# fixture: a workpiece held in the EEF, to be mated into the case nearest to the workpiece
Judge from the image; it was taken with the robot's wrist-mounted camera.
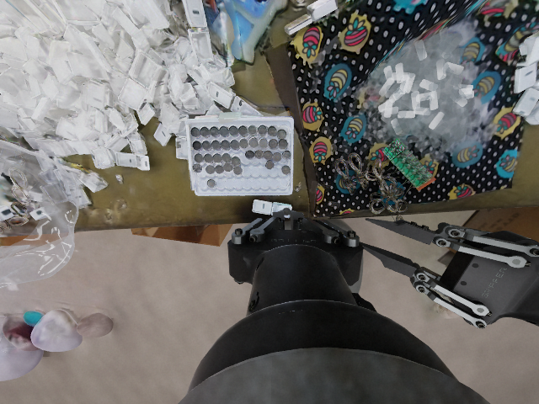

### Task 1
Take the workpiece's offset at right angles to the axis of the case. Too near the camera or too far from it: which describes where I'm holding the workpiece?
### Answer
Too near the camera.
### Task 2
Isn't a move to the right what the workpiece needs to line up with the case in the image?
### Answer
No
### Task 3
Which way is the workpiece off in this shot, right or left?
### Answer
It's off to the right.
